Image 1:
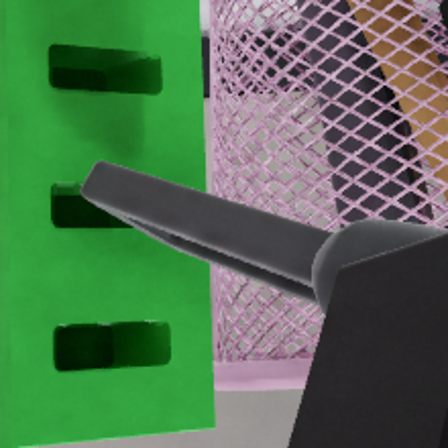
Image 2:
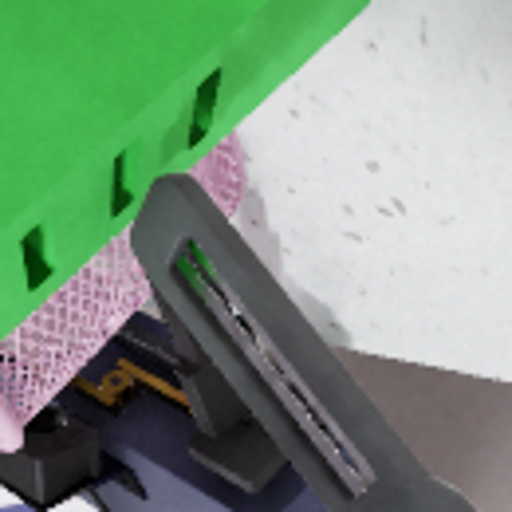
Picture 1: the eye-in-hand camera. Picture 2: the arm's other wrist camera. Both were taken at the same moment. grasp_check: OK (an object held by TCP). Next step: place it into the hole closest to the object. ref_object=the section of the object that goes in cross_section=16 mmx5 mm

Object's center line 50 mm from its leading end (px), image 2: (358, 468)
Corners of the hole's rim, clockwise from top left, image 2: (112, 158), (141, 134), (136, 198), (111, 221)
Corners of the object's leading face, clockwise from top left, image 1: (94, 157), (182, 210), (163, 244), (73, 193)
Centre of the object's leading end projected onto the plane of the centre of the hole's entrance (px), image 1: (109, 205)
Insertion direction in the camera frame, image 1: [-0.65, 0.17, 0.74]
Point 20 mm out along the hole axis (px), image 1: (198, 188)
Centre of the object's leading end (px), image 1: (129, 201)
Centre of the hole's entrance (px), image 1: (110, 205)
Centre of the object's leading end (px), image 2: (151, 202)

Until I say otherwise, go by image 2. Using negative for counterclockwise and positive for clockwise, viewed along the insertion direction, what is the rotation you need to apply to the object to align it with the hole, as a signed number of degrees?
-27°
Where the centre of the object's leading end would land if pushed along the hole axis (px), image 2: (125, 179)

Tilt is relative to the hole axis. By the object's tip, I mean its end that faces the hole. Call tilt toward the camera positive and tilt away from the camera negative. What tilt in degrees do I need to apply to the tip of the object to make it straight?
+13°
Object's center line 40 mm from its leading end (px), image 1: (288, 259)

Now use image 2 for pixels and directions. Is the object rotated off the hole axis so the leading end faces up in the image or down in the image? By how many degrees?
Up, 10°

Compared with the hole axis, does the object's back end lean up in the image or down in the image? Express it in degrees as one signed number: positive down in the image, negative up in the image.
10
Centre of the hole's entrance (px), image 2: (125, 180)
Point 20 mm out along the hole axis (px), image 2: (229, 272)

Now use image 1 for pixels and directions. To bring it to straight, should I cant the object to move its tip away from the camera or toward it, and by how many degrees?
Tip toward the camera, 10°

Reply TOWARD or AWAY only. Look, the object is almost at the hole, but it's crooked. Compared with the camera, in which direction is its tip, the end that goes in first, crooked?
AWAY
